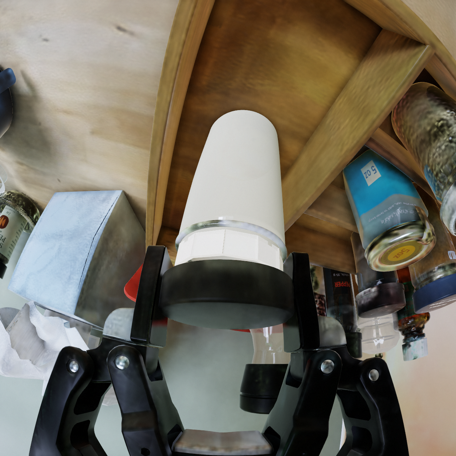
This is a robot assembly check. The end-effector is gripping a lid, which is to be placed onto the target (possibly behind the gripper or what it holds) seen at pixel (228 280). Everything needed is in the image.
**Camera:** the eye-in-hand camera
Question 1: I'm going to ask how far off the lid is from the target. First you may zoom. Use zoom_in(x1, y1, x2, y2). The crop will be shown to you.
zoom_in(140, 180, 350, 390)
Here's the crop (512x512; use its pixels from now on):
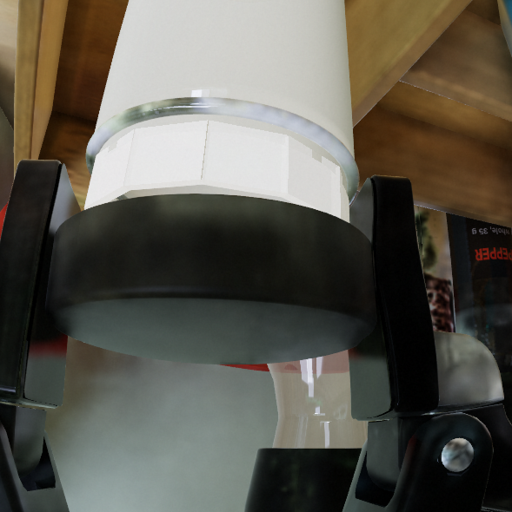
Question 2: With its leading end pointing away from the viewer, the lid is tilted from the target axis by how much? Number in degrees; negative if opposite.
-1
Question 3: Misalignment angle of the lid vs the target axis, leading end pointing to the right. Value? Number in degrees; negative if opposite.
-4
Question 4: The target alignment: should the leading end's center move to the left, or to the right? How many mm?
right, 0.1 mm
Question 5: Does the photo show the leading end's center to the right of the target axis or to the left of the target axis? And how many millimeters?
left, 0.1 mm
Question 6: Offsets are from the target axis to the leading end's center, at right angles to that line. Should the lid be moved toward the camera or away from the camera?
away from the camera
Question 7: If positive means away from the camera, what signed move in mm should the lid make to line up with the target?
+1.8 mm
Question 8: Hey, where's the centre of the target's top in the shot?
(215, 244)
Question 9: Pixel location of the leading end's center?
(212, 260)
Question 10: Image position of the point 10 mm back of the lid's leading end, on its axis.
(211, 320)
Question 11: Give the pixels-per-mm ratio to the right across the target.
6.0
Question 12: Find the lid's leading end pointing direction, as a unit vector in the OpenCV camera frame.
[0.03, -0.82, 0.57]
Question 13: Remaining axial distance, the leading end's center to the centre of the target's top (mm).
3.5 mm
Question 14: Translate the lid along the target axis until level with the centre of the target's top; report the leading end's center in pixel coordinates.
(214, 240)
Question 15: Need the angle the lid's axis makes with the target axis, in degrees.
4 degrees
